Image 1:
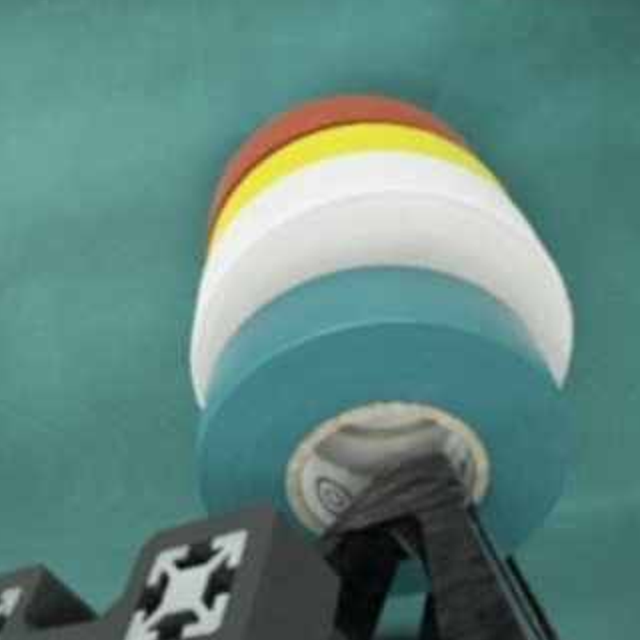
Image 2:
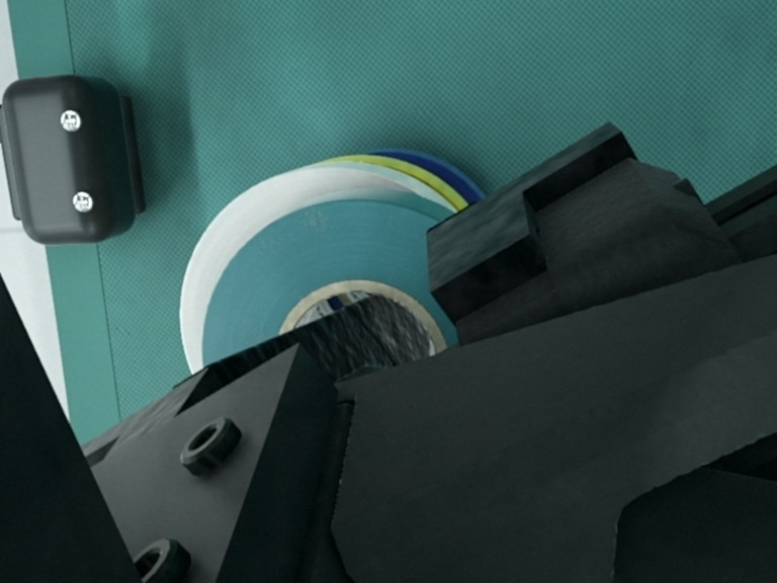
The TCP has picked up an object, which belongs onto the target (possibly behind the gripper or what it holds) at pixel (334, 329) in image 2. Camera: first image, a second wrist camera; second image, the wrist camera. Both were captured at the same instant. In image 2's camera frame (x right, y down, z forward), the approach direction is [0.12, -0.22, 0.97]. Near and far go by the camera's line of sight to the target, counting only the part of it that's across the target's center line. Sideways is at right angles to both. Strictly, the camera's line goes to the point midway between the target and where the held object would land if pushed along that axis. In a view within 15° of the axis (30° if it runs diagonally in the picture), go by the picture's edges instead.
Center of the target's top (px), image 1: (386, 368)
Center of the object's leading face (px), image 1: (379, 418)
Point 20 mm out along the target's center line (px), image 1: (400, 434)
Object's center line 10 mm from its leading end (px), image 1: (383, 451)
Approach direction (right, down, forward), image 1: [-0.07, -0.59, 0.81]
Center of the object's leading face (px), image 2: (374, 338)
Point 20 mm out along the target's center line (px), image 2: (316, 353)
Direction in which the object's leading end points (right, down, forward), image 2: [0.13, -0.25, 0.96]
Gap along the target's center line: 3 mm
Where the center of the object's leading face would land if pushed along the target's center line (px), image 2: (376, 334)
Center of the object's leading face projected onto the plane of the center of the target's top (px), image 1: (377, 408)
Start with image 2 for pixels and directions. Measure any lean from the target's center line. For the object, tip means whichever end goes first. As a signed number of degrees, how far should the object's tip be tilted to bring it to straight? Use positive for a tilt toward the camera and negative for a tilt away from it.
-2°
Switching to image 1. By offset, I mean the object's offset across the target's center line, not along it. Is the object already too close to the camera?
No
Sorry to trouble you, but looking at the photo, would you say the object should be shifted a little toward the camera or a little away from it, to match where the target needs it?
toward
